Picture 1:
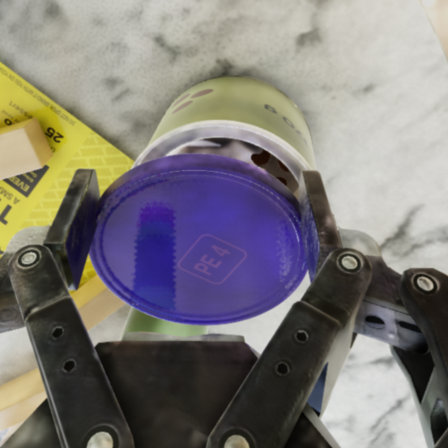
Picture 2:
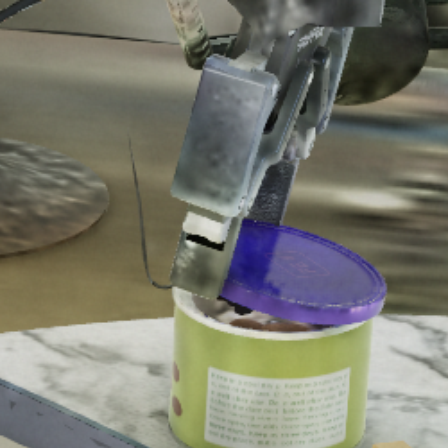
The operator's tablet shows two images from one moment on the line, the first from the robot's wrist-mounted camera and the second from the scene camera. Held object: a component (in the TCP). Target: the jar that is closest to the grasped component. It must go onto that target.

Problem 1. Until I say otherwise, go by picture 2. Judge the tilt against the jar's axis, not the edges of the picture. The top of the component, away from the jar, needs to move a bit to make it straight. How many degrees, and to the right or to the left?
12° to the left
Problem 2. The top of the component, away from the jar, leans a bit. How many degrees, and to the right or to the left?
12° to the right
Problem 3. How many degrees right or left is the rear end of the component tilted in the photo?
12° right.
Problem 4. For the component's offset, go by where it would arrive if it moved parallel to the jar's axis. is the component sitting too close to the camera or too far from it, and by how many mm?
too close to the camera, 8 mm
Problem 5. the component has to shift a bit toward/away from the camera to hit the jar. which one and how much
away, 8 mm
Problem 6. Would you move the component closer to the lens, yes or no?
No
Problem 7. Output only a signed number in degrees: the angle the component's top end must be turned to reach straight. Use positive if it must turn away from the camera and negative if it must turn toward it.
-2
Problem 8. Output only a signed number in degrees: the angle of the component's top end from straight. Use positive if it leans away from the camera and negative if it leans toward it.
2
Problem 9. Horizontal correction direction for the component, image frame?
left
